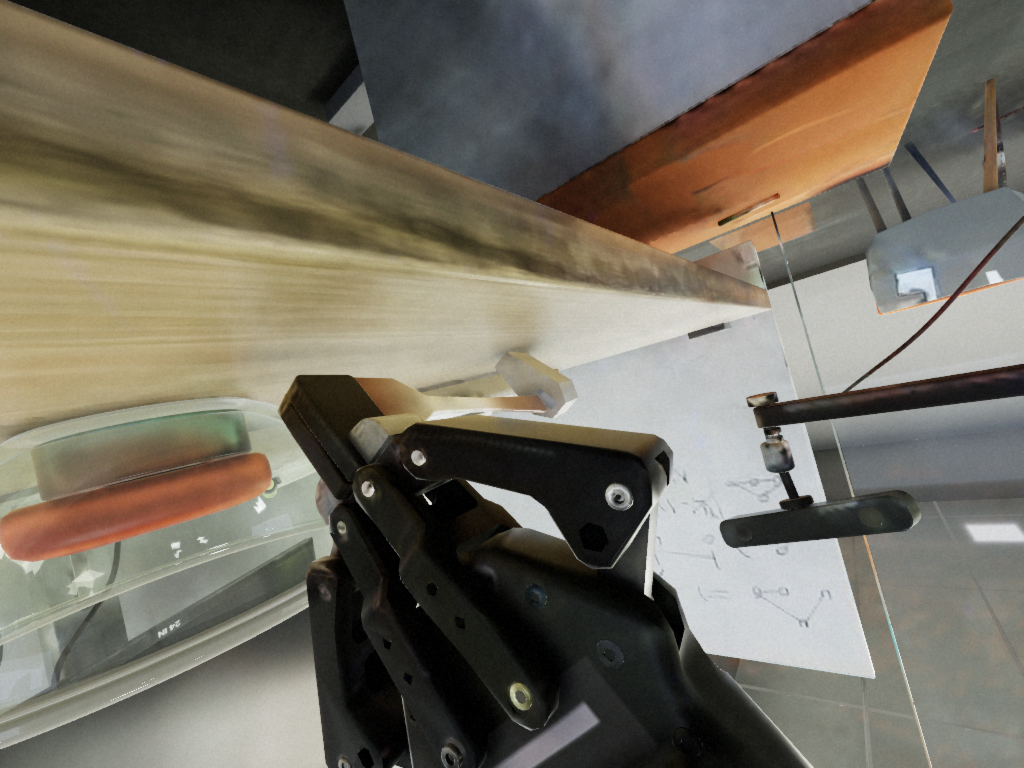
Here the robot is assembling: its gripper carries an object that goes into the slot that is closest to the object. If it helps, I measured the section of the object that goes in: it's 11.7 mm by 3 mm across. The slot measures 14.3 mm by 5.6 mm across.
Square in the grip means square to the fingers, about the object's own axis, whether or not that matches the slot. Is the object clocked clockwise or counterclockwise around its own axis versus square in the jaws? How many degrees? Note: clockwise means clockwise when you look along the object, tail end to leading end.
13° clockwise
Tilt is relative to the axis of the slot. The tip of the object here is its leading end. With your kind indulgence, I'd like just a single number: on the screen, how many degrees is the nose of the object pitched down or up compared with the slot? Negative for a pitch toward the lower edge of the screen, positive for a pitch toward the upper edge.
-4°
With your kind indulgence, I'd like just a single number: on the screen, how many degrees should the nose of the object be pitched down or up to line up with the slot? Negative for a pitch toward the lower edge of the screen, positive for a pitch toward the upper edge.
+4°
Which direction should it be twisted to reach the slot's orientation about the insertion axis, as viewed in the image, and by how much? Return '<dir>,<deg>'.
counterclockwise,15
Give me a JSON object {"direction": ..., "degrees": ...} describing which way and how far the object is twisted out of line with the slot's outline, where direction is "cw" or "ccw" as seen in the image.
{"direction": "cw", "degrees": 15}
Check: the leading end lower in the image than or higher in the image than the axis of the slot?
Lower
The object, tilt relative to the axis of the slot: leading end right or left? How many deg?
13° right
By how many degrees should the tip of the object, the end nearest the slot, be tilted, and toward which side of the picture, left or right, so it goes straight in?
13° to the left
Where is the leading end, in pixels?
(541, 404)
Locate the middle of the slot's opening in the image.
(545, 398)
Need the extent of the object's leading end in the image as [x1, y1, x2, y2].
[535, 395, 548, 412]
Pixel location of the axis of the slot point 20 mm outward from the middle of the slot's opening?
(537, 401)
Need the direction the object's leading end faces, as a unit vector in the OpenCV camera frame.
[0.50, 0.04, 0.86]
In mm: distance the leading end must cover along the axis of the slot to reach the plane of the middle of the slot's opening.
Hard to tell from nearly end-on: probably 0 to 17 mm. A side view would settle it.
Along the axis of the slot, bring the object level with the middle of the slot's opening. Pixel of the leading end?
(543, 403)
